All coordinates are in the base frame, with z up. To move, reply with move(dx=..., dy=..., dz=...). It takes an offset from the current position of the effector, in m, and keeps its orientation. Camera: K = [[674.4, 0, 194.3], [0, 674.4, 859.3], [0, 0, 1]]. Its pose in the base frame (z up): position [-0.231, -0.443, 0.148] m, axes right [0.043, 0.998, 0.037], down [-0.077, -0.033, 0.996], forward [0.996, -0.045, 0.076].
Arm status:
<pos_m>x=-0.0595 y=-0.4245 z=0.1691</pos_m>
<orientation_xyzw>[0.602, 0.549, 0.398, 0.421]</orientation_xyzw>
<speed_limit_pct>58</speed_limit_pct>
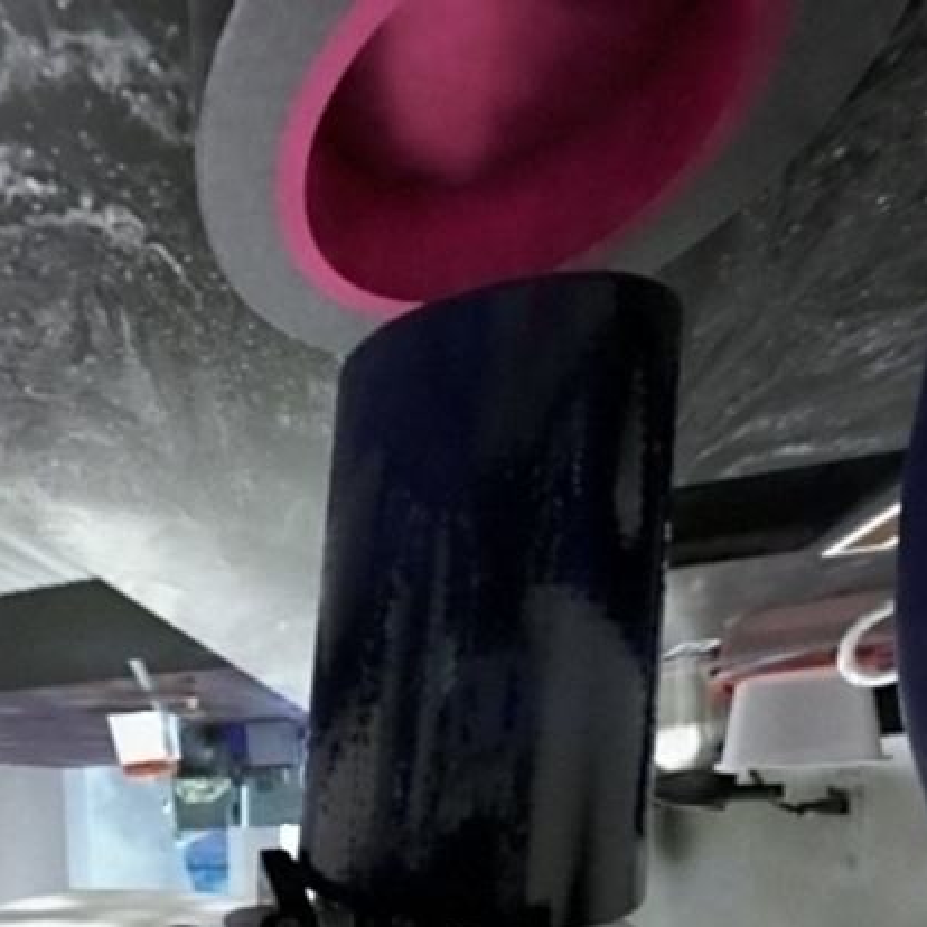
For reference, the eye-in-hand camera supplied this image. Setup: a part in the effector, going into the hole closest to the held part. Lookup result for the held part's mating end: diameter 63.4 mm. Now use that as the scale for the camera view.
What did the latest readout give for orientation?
[0.602, 0.549, 0.398, 0.421]
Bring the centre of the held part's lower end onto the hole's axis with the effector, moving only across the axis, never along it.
move(dx=-0.0157, dy=-0.0053, dz=0.0000)
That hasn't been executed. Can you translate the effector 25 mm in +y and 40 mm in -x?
move(dx=-0.0400, dy=0.0250, dz=0.0000)
